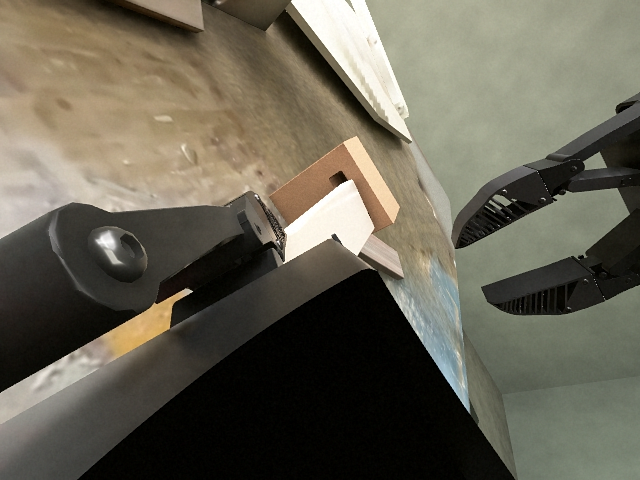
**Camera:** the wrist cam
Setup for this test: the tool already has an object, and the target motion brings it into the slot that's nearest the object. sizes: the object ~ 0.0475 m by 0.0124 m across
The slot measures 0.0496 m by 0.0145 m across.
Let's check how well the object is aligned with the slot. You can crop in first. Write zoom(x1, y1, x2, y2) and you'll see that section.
zoom(320, 150, 440, 270)
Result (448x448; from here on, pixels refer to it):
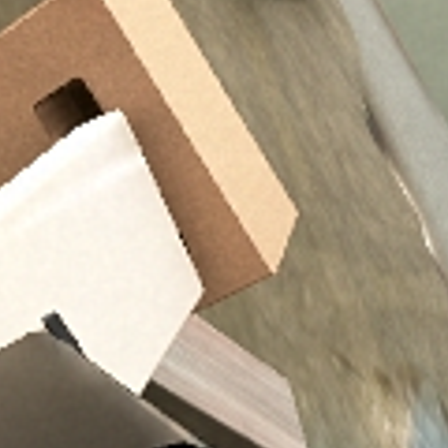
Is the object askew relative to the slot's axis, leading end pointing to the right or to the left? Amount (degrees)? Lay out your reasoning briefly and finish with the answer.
Leading end at (141, 212)
50 mm back along its center line: (65, 298)
If it were straight, that would be at (79, 292)
The difference has a component of 14.2 px to the left
At about 5.02 px/mm, that's 14.2 / 5.02 = 2.8 mm
Its rear end leans asin(2.8 / 50) = 3° that way, so its leading end points to the right
Answer: Right, 3°
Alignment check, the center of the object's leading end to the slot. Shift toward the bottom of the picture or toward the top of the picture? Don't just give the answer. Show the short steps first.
Leading end at (141, 212), slot at (112, 181)
Gap along the axis ≈ 3.0 mm
Pushed straight in, it lands at (144, 208)
Its miss has a component of 23.2 px toward the bottom of the picture
Scale that way ≈ 4.1 px/mm
Offset = 23.2 / 4.1 = 5.7 mm
Answer: Up
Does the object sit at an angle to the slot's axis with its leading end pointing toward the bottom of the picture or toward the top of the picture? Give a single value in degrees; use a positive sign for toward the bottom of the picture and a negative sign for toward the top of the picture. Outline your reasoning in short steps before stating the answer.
Leading end at (141, 212)
50 mm back along its center line: (65, 298)
If it were straight, that would be at (79, 292)
The difference has a component of 7.6 px toward the bottom of the picture
At about 4.75 px/mm, that's 7.6 / 4.75 = 1.6 mm
Its rear end leans asin(1.6 / 50) = 2° that way, so its leading end points toward the top of the picture
Answer: -2
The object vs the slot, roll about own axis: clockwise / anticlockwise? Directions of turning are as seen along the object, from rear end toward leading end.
Clockwise
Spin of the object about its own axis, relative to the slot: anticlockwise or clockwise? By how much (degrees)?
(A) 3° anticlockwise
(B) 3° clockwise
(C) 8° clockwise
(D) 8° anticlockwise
C
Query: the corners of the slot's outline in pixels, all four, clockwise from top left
(30, 106), (79, 73), (193, 255), (142, 282)
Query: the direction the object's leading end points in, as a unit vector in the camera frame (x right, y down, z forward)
[0.40, -0.43, 0.81]
